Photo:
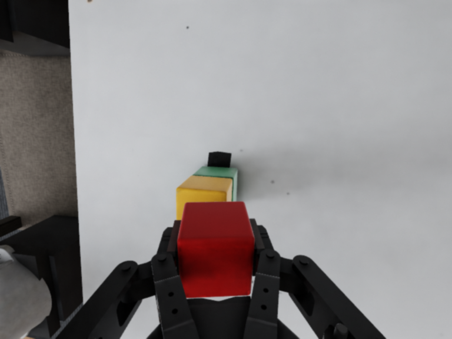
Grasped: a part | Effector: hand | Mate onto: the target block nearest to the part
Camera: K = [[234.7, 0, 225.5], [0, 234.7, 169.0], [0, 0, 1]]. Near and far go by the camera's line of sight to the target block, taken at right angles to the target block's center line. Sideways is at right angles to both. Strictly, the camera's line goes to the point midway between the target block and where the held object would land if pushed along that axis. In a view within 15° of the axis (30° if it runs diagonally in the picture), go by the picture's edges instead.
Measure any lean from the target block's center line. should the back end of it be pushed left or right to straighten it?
left

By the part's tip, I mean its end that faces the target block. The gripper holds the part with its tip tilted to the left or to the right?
The tip is tilted to the left.

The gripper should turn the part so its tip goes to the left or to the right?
So the tip goes to the right.

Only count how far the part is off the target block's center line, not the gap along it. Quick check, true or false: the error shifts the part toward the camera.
True

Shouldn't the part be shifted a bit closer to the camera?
No

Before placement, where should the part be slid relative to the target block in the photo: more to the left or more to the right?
It should be slid more to the left.

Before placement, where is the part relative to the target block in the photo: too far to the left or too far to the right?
It's too far to the right.

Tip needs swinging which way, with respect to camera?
Away from the camera.

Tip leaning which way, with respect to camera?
Toward the camera.
